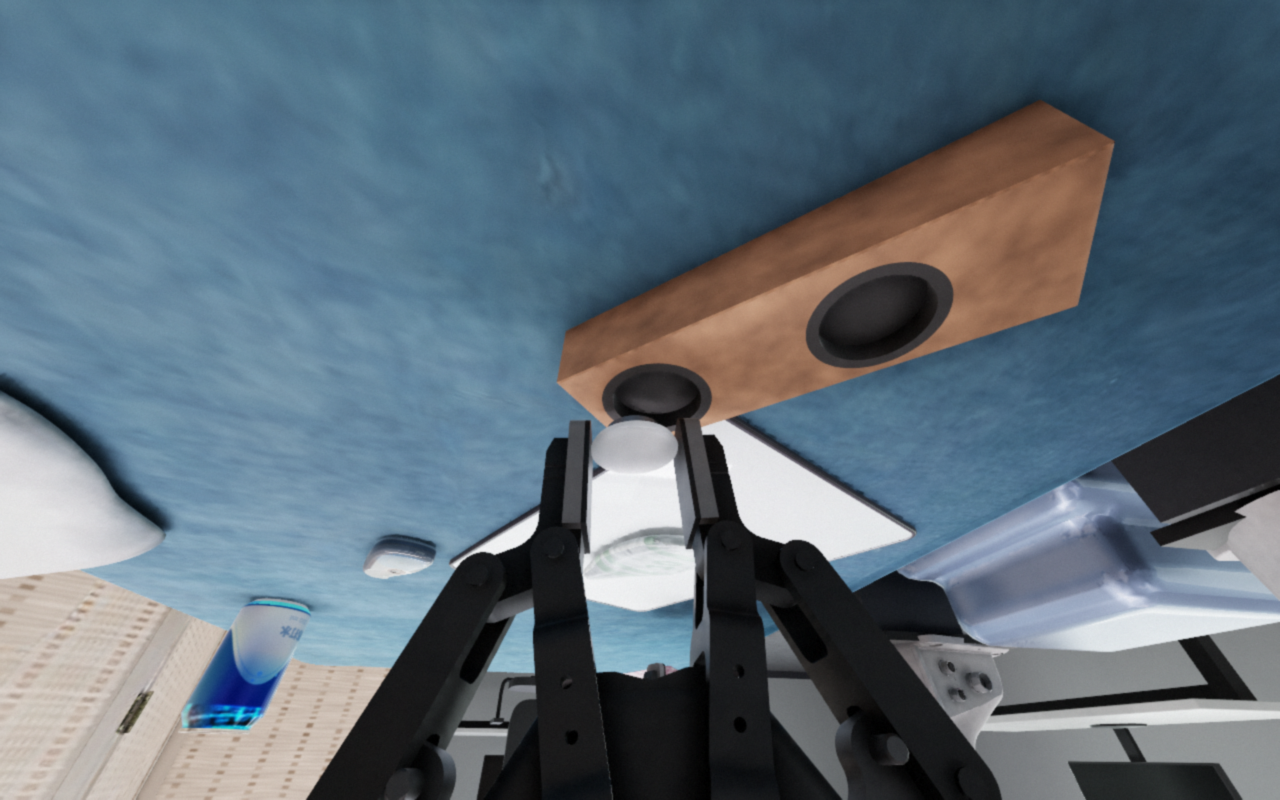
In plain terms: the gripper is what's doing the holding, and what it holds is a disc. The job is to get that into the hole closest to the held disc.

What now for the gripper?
Swing the disc's back end 3.7 degrees to the left, pivoting on its leading end. Shift the disc 8.3 mm to the right. Then guide it straight in.

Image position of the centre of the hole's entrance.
(656, 401)

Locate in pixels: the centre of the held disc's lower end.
(633, 431)

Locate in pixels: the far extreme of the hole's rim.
(655, 427)

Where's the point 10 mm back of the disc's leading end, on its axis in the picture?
(634, 456)

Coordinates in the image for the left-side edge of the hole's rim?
(612, 401)

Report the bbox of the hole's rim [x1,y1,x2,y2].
[612, 371, 700, 427]

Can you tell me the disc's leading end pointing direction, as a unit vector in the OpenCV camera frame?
[-0.06, -0.78, 0.62]

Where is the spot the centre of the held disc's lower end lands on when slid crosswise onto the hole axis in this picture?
(657, 432)

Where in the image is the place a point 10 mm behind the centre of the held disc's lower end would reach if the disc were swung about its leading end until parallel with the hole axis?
(632, 456)

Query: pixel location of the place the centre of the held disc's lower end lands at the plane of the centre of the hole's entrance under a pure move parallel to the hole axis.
(634, 401)
